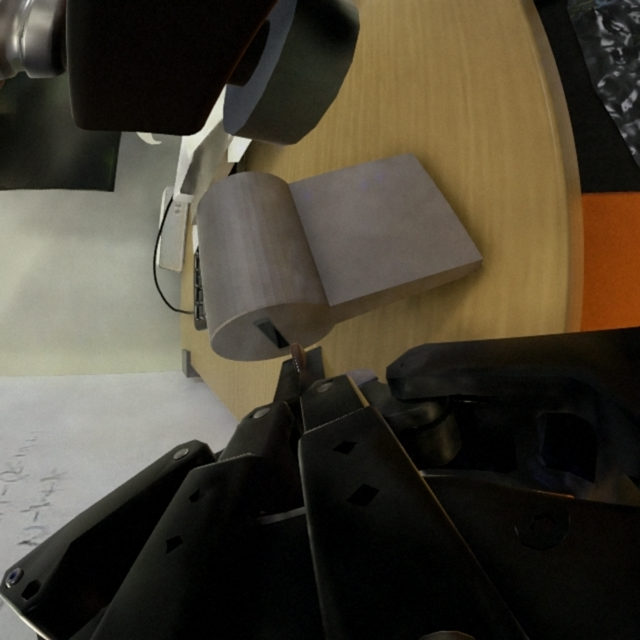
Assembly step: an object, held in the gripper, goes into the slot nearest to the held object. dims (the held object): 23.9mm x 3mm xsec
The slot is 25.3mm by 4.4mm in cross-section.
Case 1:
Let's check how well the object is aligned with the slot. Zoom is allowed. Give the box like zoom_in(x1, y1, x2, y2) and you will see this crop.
zoom_in(230, 280, 350, 400)
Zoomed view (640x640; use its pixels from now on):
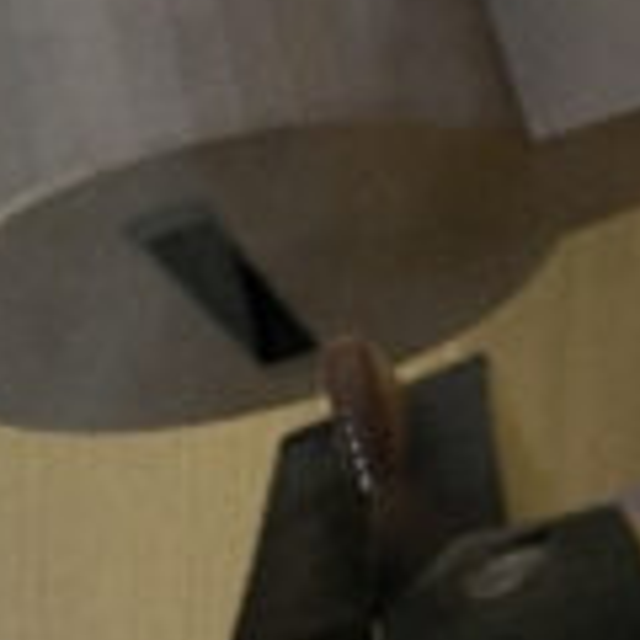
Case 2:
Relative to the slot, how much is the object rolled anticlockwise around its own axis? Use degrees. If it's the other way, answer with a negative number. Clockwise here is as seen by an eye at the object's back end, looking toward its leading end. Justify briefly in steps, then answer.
Across its leading end, its midline runs from (354, 390) to (401, 375)
Matched to the slot, that would run from (354, 390) to (401, 375)
So it's rolled about 0°
=> 0
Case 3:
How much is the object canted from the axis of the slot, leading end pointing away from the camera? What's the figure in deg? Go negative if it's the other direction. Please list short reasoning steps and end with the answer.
If it were straight, the object would be seen about 70° from end-on
It's seen about 70° from end-on
Its back end leans 70 - 70 = 0°
=> 0
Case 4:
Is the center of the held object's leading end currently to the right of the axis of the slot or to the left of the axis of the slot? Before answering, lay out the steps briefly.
Leading end at (378, 383), slot at (239, 300)
Gap along the axis ≈ 9.1 mm
Pushed straight in, it lands at (341, 252)
Its miss has a component of 110.9 px to the right
Scale that way ≈ 15.67 px/mm
Offset = 110.9 / 15.67 = 7.1 mm
=> right
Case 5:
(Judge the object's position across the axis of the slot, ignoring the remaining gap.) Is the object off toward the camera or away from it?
toward
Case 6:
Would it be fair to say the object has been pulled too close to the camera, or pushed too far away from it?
pulled
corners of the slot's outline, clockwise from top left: (140, 241), (210, 217), (321, 349), (264, 368)
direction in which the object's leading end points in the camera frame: [-0.28, -0.87, 0.42]
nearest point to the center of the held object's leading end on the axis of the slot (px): (271, 429)
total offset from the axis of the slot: 7.8 mm
